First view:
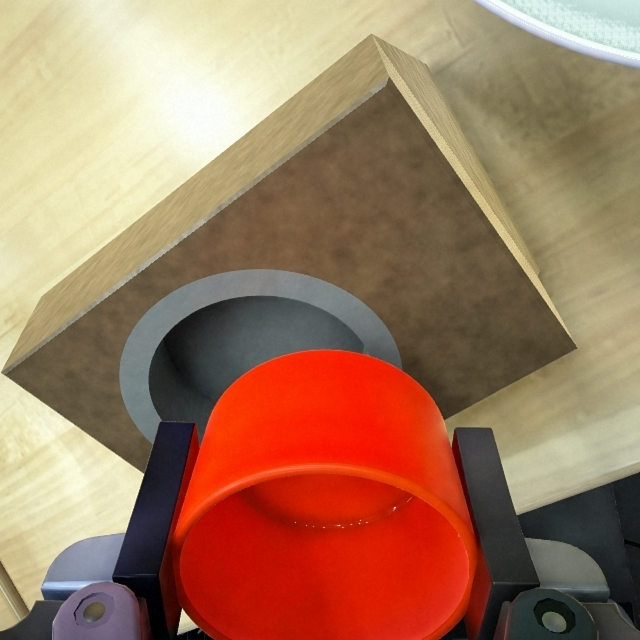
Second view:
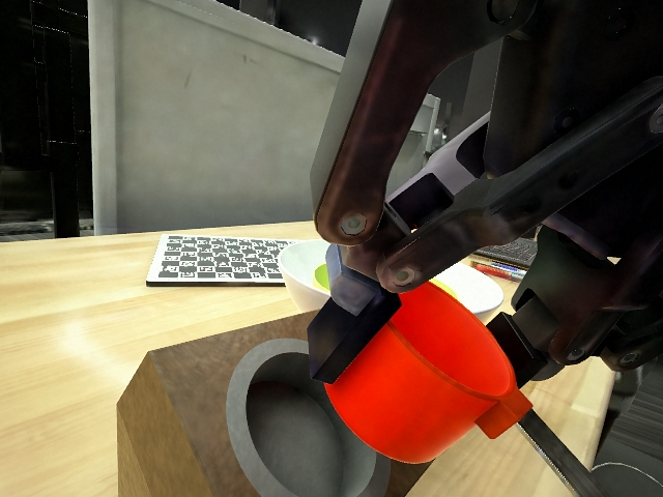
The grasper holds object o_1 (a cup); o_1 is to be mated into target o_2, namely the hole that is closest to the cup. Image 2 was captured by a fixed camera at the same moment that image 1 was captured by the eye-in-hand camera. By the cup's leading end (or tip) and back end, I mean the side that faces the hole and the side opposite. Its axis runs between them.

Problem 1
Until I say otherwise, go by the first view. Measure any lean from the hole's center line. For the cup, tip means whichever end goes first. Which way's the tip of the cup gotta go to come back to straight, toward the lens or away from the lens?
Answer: Toward
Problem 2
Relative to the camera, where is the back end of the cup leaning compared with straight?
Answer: Toward the camera
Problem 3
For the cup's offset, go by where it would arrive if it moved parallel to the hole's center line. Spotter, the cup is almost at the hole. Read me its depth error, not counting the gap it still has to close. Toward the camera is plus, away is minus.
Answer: +3 mm
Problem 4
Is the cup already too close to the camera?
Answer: Yes
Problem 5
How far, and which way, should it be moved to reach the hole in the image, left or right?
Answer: 14 mm left
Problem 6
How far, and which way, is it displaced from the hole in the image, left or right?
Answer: 14 mm right
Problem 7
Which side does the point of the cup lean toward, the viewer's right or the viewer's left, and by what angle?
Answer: The viewer's right, 3°
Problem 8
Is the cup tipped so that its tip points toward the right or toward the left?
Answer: Its tip points toward the right.
